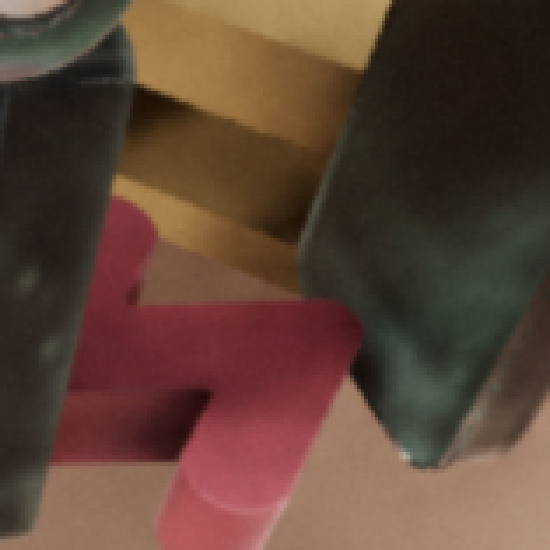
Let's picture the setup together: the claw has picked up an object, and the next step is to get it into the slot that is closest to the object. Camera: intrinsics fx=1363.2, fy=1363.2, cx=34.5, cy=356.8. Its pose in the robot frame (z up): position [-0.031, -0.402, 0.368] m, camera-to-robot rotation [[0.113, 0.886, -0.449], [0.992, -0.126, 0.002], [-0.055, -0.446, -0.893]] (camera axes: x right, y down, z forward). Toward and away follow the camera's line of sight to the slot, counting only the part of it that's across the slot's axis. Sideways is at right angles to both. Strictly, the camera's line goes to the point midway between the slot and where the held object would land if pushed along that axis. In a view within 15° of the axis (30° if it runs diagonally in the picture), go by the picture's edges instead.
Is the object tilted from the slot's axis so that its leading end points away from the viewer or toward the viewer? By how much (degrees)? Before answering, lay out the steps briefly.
Leading end at (212, 281)
20 mm back along its center line: (107, 460)
If it were straight, that would be at (102, 448)
The difference has a component of 7.2 px away from the viewer
At about 9.59 px/mm, that's 7.2 / 9.59 = 0.8 mm
Its tail end leans asin(0.8 / 20) = 2° that way, so its leading end points toward the viewer
=> 2 degrees toward
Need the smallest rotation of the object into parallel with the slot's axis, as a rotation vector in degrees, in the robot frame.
[-1, -2, -1]
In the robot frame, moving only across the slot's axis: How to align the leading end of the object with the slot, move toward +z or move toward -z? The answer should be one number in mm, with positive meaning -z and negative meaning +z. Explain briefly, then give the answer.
Move to the right ≈ -5.1 mm, along [0.62, 0.74, -0.25]
Move away from the viewer ≈ -0.8 mm, along [0.13, -0.41, -0.90]
z: -5.1 × -0.25 + -0.8 × -0.9 = 2.0 mm
=> -2.0
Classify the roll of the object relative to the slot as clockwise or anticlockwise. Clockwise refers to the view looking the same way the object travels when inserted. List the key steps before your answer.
Across its leading end, its midline runs from (81, 221) to (349, 344)
Matched to the slot, that would run from (79, 228) to (352, 337)
So it's rolled about 4° clockwise
=> clockwise
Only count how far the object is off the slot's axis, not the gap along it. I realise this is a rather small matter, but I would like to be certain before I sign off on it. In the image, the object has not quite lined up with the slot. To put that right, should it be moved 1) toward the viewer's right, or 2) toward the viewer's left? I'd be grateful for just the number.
2
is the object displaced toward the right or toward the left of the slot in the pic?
toward the right
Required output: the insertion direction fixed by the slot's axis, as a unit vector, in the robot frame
[-0.77, 0.53, -0.35]
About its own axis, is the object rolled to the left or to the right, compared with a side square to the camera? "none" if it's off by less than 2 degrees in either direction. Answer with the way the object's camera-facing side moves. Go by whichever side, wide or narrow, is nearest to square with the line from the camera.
left
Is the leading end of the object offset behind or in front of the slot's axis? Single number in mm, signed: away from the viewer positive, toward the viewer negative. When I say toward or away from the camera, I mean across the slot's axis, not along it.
+0.8
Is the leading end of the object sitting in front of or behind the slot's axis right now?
behind
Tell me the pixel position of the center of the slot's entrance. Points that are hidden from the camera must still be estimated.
(214, 164)
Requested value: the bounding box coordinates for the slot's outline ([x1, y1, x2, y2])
[70, 64, 375, 265]
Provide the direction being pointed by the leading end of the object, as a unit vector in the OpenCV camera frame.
[0.44, -0.64, 0.64]
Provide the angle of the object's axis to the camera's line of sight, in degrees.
44
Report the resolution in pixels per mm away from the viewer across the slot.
9.9
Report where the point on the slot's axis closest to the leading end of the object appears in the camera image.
(161, 236)
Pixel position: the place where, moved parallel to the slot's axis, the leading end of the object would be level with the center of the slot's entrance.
(261, 206)
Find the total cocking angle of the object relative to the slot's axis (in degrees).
3
